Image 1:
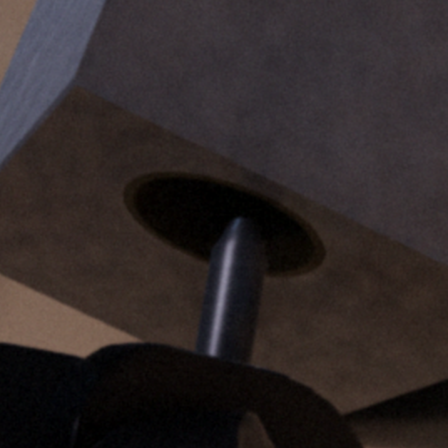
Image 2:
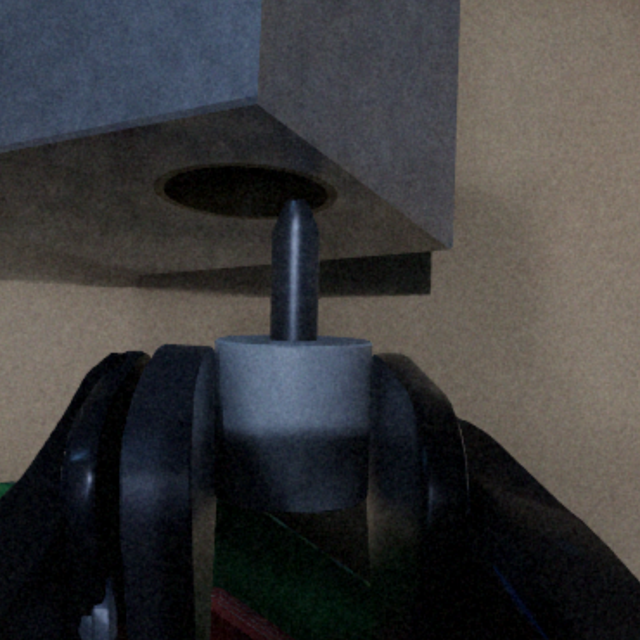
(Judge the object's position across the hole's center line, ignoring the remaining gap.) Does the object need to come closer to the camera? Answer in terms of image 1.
No.
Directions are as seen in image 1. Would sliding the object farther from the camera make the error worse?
No
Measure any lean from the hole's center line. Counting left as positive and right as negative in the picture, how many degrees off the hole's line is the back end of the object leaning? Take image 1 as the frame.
-9°
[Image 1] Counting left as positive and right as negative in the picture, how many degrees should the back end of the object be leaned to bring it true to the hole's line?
9°
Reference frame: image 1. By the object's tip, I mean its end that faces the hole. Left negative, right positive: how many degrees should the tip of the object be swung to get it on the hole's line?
9°
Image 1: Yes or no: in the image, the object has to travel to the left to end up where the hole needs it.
Yes
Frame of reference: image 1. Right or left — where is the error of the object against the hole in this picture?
Right
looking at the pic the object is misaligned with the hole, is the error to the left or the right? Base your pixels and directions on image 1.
to the right
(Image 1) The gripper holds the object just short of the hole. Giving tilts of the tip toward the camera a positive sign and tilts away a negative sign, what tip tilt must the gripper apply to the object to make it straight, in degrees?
-7°
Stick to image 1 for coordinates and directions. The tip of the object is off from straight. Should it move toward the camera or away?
away
